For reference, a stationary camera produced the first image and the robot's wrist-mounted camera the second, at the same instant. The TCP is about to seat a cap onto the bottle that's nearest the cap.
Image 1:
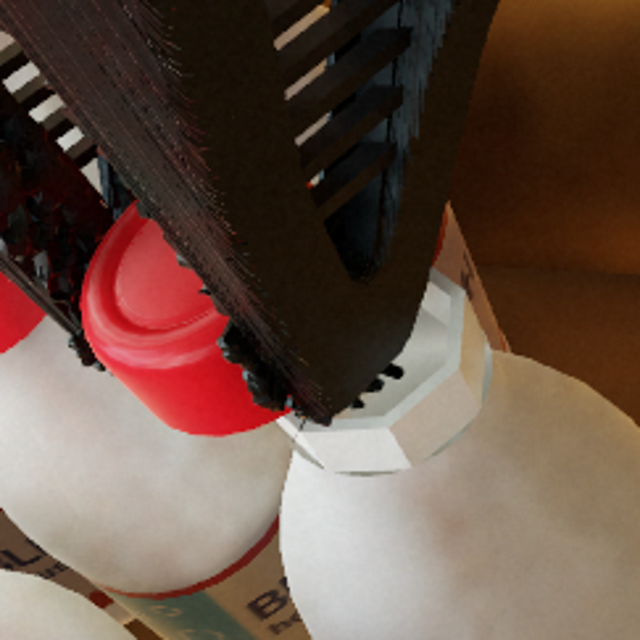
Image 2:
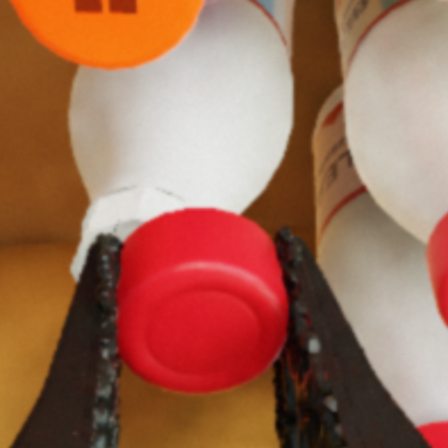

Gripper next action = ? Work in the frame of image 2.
Swing the cap's tail end 10 degrees to the left, pivoting on its leading end. Shift the cap 10.3 mm to the left and 4.7 mm further from the camera. Then push it straight on.
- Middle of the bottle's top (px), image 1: [353, 340]
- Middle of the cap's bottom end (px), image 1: [247, 325]
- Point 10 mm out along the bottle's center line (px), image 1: [327, 295]
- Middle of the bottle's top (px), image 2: [136, 274]
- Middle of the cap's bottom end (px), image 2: [196, 277]
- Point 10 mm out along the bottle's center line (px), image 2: [126, 311]
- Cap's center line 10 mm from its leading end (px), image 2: [200, 316]
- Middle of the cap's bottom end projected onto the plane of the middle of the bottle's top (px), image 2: [198, 266]
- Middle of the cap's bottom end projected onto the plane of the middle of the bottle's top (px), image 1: [256, 337]
